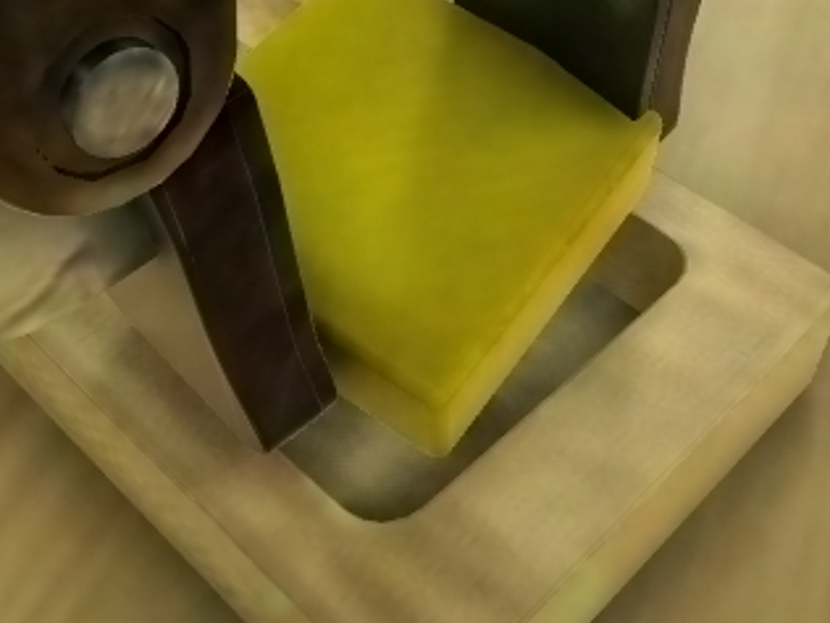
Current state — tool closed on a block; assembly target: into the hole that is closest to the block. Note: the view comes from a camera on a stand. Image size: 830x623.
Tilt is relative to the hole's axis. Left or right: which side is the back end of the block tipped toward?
Left
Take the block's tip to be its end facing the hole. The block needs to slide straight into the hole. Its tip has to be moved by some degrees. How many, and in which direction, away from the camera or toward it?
12 degrees, toward the camera.
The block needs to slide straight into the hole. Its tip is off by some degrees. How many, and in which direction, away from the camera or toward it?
12 degrees, away from the camera.
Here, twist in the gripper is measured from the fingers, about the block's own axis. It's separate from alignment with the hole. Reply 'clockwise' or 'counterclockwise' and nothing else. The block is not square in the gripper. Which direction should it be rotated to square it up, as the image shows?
clockwise
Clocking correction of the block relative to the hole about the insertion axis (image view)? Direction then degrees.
CW 9 deg
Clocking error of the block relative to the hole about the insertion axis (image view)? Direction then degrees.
CCW 9 deg
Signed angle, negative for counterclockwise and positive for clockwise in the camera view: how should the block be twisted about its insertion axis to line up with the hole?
9°
